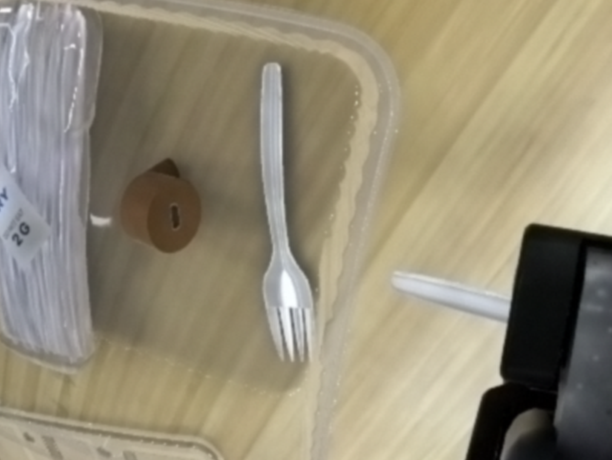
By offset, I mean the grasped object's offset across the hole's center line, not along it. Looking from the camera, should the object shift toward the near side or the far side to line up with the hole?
Near side

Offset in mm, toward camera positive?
-2.4 mm
